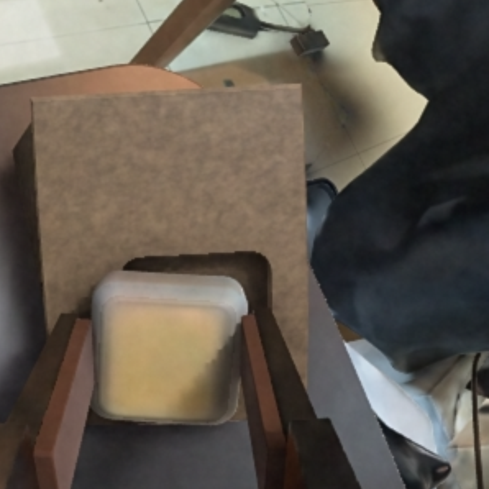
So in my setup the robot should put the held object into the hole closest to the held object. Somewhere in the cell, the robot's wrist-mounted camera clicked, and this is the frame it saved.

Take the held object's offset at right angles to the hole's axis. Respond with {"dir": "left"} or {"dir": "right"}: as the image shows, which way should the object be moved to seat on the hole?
{"dir": "right"}

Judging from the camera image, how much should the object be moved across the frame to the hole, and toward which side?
7.3 mm toward the right

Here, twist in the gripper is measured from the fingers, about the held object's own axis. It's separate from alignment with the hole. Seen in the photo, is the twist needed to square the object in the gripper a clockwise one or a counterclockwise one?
It's a counterclockwise twist.

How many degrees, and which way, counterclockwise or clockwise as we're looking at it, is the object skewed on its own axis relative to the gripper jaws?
5.6 degrees clockwise

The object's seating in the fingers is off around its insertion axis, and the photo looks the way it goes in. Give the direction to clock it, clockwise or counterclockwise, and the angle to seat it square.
counterclockwise, 5.6°

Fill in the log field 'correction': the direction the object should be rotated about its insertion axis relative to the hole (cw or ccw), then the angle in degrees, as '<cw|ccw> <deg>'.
ccw 6.3

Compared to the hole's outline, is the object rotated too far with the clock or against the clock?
with

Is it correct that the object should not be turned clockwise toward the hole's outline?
Yes

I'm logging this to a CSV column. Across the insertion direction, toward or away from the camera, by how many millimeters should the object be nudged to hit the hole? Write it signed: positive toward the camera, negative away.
3.2
